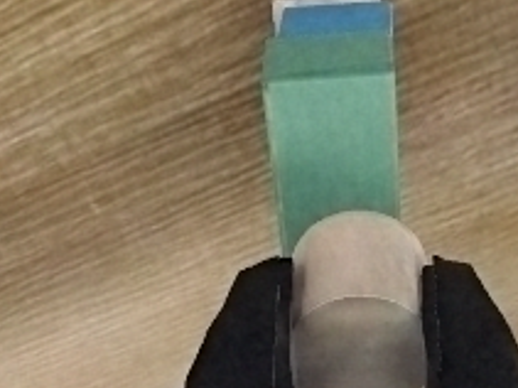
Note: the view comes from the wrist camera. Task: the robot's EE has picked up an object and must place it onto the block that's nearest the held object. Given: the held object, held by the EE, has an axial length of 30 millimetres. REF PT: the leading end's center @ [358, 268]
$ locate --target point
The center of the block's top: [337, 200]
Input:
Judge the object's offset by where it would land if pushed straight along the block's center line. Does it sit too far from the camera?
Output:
No.

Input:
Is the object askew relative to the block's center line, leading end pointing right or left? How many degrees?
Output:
0°

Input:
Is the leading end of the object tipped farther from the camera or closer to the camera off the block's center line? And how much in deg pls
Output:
Closer, 3°

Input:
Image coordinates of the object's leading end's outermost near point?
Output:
[359, 209]

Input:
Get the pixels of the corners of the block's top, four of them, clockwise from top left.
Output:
[260, 80], [395, 72], [404, 304], [287, 311]

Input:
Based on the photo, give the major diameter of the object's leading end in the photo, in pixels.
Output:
136 px

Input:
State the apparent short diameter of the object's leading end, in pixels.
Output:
112 px

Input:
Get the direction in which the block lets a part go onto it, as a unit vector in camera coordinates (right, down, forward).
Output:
[-0.01, -0.57, 0.82]

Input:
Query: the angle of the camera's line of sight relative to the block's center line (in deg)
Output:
27°

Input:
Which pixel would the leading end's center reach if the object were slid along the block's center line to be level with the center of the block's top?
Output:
[357, 194]

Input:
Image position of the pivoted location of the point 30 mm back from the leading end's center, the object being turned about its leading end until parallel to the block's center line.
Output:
[360, 351]

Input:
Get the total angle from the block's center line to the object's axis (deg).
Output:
3°
